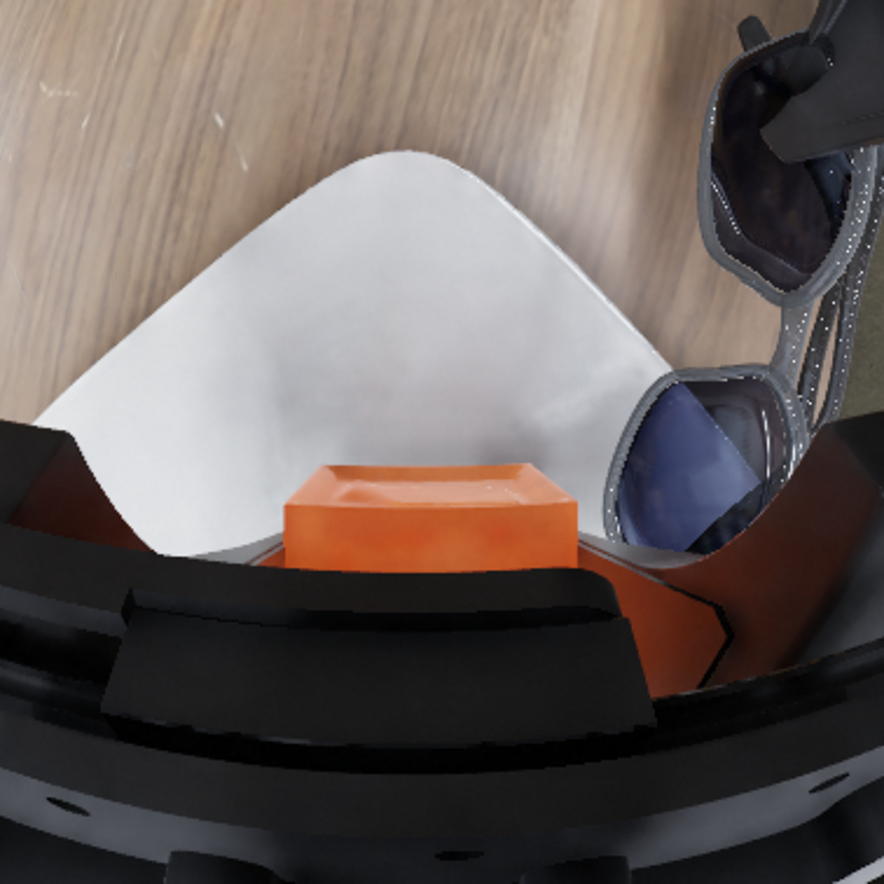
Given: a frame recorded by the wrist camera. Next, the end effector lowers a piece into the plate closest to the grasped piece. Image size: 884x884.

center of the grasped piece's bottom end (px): x=426, y=563
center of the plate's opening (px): x=377, y=585
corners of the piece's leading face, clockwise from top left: x=320, y=463, x=530, y=462, x=528, y=649, x=323, y=651
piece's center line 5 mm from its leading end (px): x=426, y=569
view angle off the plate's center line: 24 degrees
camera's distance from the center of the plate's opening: 21.4 cm
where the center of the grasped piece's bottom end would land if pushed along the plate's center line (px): x=430, y=538
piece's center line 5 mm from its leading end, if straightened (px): x=424, y=570
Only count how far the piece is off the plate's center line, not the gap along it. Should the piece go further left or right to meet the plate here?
left
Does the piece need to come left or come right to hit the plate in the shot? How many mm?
Left, 11 mm
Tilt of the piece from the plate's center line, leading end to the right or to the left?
left
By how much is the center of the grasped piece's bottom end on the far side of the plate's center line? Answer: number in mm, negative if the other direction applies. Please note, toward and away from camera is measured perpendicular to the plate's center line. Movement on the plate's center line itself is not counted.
-19
